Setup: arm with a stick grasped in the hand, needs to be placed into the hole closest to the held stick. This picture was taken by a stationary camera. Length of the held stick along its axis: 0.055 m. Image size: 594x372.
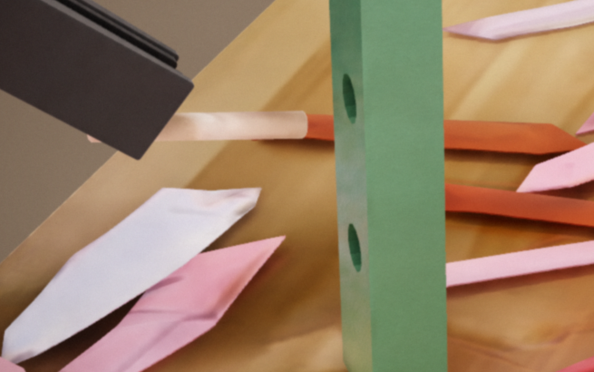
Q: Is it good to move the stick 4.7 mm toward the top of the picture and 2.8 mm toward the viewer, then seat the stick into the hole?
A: Not yet. Tilt the stick's rear end 8 degrees toward the bottom of the picture and 3 degrees away from the viewer, pivoting on its leading end. Then make that move, and push it straight in.

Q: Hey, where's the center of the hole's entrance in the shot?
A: [349, 98]

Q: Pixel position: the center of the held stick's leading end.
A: [305, 124]

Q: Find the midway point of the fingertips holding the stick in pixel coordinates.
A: [155, 104]

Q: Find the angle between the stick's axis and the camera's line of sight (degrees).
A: 75 degrees

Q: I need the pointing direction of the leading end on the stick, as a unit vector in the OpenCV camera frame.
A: [0.96, -0.02, 0.27]

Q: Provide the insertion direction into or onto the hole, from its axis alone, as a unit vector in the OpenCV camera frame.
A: [0.96, -0.16, 0.22]

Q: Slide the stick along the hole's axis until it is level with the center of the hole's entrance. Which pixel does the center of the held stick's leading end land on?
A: [349, 117]
